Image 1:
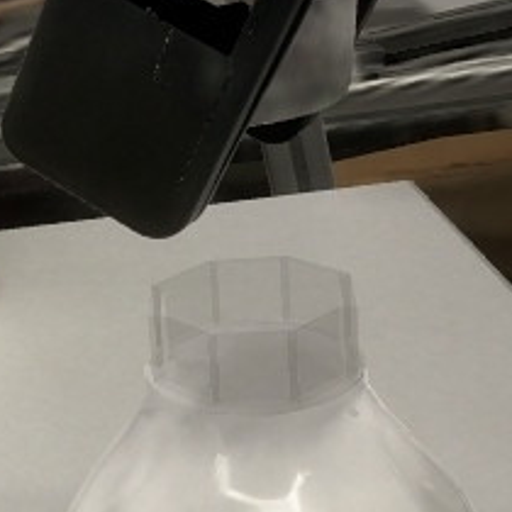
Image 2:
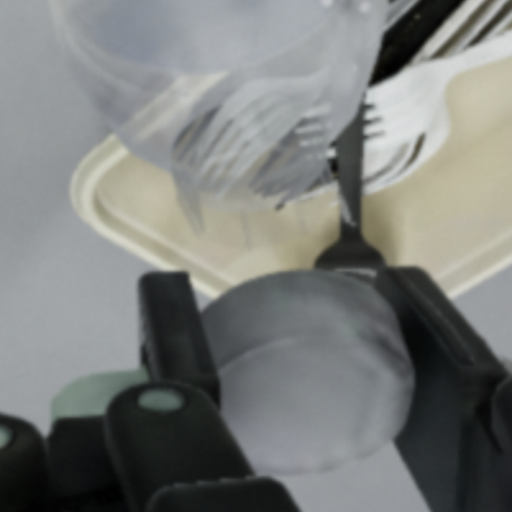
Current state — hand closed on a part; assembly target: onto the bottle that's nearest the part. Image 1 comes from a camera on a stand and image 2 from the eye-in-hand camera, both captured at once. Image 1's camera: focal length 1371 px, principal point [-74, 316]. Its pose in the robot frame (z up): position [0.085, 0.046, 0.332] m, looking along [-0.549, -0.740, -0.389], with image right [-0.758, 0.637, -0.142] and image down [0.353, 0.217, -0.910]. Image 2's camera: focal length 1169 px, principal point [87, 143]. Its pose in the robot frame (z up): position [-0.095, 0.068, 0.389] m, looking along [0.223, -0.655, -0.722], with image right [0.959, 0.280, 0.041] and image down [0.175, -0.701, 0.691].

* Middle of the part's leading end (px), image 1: [207, 88]
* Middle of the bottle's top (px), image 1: [249, 294]
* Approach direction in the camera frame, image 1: [0.14, 0.91, 0.39]
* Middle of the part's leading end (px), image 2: [289, 341]
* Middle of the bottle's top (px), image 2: [257, 198]
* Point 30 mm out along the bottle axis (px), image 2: [290, 362]
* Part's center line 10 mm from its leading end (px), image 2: [302, 399]
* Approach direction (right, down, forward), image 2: [-0.04, -0.69, 0.72]
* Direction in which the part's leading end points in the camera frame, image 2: [-0.04, -0.63, 0.78]
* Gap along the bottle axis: 24.4 mm
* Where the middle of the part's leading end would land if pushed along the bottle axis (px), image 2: [262, 212]
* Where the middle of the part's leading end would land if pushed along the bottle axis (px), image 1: [220, 296]
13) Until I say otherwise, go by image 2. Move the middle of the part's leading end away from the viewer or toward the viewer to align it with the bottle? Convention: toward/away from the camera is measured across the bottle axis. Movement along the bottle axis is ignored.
Toward
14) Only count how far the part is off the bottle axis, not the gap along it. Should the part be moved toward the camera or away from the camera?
toward the camera
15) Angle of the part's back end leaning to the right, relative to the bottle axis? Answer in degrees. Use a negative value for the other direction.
+1
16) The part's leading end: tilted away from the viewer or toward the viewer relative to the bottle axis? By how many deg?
5° away
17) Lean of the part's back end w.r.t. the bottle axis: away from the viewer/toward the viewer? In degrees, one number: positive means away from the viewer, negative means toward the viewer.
-5
